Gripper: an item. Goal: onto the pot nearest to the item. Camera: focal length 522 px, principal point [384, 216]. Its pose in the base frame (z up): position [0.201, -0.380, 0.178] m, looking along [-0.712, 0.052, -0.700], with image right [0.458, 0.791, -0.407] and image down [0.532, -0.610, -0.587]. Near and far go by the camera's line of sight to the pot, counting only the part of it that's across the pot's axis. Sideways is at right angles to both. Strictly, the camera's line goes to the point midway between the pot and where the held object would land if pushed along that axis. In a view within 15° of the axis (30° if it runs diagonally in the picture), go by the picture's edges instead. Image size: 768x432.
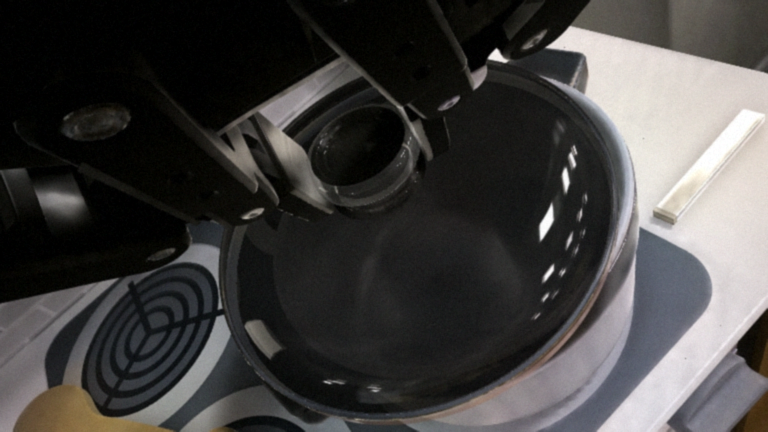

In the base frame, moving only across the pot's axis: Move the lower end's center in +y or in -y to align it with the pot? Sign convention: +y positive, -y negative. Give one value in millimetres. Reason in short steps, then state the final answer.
Move right ≈ 11.2 mm, along [0.16, 0.99, 0.00]
Move away from the camera ≈ 9.9 mm, along [-0.99, 0.16, 0.00]
y: 11.2 × 0.99 + 9.9 × 0.16 = 12.7 mm
=> 12.7
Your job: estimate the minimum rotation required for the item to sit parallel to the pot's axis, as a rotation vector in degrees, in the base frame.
[0, -5, 0]
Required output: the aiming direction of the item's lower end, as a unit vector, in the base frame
[-0.08, 0.00, -1.00]
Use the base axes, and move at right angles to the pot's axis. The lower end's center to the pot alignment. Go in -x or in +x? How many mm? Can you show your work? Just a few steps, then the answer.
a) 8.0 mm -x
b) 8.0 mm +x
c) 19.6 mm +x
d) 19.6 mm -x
Move right ≈ 11.2 mm, along [0.16, 0.99, 0.00]
Move away from the camera ≈ 9.9 mm, along [-0.99, 0.16, 0.00]
x: 11.2 × 0.16 + 9.9 × -0.99 = -8.0 mm
=> a
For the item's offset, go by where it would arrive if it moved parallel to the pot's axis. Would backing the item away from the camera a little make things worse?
No
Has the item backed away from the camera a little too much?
No
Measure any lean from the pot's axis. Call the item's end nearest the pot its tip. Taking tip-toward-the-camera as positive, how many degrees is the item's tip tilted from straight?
-4 degrees
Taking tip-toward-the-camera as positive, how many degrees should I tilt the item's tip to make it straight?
4 degrees
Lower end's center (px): [402, 217]
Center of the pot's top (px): [429, 195]
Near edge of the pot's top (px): [525, 343]
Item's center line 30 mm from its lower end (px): [364, 157]
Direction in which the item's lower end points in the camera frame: [0.37, 0.55, 0.75]
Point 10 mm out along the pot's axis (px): [418, 176]
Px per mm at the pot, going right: 3.0
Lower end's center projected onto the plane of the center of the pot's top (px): [411, 232]
